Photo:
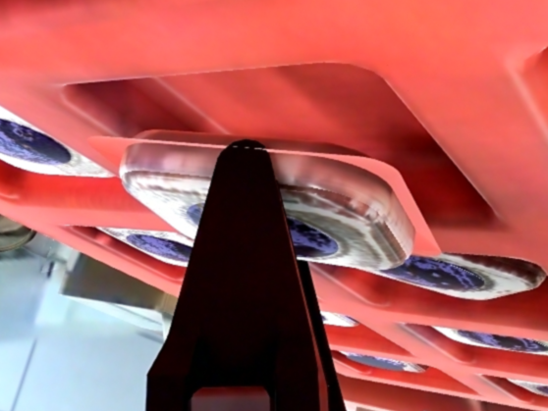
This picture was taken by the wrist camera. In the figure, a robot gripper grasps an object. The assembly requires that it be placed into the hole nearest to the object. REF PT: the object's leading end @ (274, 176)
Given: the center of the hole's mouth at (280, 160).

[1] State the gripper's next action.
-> Turn the object 11° counterclockwise, as seen from its back end. Shift the object 6.7 mm towards the camera. Then guide it straight in.

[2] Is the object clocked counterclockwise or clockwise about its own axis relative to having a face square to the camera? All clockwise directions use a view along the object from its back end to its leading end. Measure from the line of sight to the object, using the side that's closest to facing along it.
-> Counterclockwise
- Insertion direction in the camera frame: [0.24, -0.89, 0.39]
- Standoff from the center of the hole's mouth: 0.8 mm
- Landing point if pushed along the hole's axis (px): (275, 172)
